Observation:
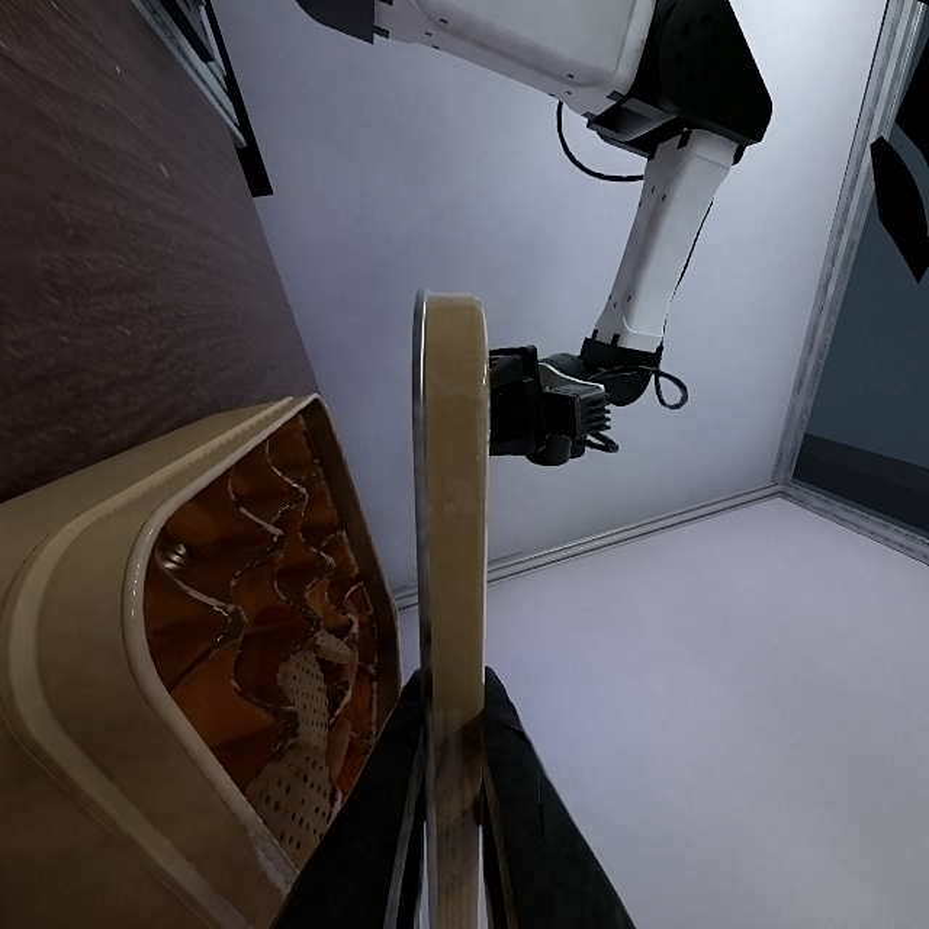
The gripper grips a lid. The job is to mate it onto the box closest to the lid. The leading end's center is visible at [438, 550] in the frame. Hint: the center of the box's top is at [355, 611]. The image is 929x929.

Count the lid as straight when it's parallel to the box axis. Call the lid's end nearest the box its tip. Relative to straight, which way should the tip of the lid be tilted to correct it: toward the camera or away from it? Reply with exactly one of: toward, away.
toward
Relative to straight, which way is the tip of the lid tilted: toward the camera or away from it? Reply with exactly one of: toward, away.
away
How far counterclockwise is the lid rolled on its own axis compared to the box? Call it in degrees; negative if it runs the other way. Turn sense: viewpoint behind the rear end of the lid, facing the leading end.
-7
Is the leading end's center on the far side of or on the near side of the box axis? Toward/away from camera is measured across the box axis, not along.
Near side
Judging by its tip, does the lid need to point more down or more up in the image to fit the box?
down
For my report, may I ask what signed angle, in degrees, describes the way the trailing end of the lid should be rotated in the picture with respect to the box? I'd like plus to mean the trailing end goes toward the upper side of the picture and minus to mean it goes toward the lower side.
+15°
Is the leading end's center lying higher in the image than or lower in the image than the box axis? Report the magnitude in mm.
Higher, 16 mm
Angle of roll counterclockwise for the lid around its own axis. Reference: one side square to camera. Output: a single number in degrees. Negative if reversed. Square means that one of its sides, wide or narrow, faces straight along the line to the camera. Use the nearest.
+28
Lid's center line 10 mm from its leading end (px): [459, 550]
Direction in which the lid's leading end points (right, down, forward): [-1.00, 0.01, -0.04]
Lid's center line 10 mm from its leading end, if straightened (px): [458, 544]
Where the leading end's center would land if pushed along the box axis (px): [343, 577]
